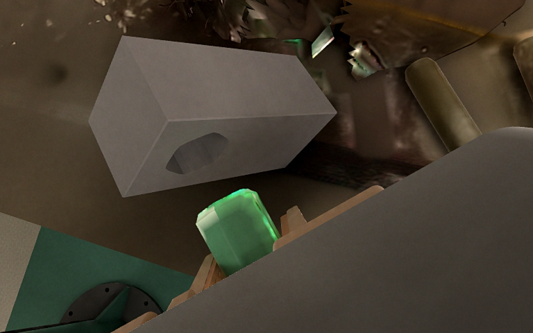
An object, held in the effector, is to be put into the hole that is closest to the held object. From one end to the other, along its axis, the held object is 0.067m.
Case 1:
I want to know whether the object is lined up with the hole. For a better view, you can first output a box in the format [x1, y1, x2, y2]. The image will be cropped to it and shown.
[80, 70, 310, 300]
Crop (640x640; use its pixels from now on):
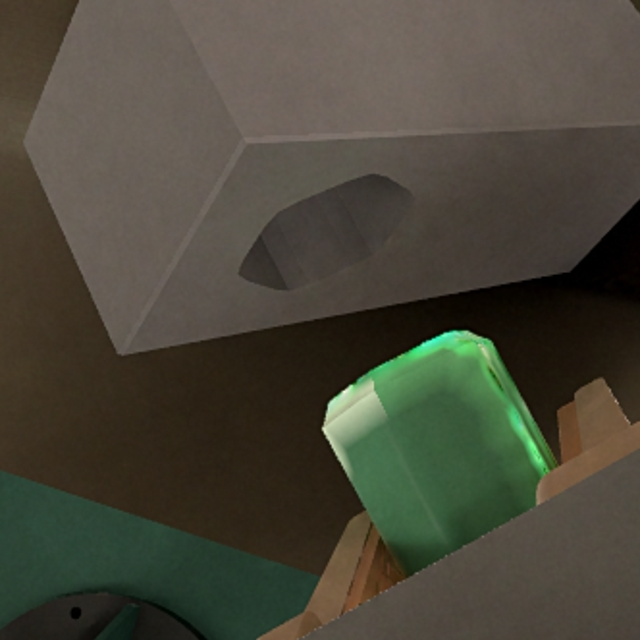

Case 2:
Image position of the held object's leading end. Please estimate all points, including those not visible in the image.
[396, 360]

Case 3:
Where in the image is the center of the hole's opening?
[329, 235]

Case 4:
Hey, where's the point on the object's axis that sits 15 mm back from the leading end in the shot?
[451, 463]

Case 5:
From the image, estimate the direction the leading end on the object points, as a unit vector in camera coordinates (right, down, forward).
[-0.48, -0.86, 0.15]

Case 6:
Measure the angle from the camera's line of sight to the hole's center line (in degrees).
64 degrees

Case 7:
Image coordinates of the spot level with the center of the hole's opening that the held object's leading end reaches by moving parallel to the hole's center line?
[335, 247]

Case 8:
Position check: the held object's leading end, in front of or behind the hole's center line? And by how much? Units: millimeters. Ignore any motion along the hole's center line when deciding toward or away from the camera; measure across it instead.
Behind, 4.2 mm

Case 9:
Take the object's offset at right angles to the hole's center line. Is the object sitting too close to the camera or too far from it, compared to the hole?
Too far

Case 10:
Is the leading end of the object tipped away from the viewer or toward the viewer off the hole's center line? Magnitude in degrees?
Toward, 11 degrees

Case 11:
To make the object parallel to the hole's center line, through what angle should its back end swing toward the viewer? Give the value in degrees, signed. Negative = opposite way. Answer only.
11
